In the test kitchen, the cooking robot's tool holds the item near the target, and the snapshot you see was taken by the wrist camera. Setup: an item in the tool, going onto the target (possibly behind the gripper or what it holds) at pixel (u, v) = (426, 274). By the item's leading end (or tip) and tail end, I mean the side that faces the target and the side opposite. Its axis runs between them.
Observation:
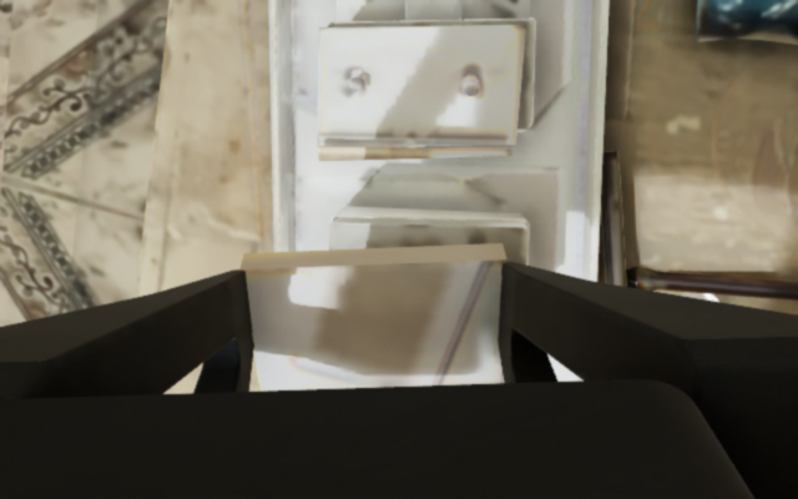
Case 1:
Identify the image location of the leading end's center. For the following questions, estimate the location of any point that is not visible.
(378, 309)
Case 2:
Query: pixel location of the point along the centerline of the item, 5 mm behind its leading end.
(378, 325)
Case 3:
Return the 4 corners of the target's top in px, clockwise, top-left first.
(327, 221), (530, 226), (527, 328), (328, 319)
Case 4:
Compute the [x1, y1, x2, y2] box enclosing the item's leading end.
[244, 239, 502, 372]
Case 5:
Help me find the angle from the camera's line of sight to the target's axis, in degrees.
14°
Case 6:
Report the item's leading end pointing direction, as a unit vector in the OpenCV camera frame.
[-0.03, -0.53, 0.85]
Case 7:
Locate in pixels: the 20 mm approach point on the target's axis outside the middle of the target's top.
(412, 294)
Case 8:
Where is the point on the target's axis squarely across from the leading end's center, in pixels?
(401, 308)
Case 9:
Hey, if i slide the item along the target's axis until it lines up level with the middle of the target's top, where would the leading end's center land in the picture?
(406, 274)
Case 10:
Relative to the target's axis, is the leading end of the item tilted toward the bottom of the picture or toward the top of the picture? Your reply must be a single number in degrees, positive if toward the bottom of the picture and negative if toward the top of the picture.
-22
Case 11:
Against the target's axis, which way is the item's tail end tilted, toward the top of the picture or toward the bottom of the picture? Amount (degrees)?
Down, 22°
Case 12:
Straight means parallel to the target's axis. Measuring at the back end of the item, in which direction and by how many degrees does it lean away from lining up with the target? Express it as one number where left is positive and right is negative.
-11°
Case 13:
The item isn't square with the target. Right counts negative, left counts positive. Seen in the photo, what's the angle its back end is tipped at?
-11°
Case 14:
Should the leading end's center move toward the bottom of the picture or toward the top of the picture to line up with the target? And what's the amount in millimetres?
0 mm
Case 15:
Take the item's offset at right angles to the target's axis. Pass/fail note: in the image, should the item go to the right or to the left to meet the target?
To the right
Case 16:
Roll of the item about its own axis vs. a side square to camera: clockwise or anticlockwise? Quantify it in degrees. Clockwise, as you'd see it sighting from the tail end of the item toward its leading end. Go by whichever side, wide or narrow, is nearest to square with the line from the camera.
Anticlockwise, 3°
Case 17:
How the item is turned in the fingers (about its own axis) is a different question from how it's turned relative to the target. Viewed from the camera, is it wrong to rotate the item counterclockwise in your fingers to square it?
Yes
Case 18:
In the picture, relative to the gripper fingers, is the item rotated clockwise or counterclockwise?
It's rotated counterclockwise.
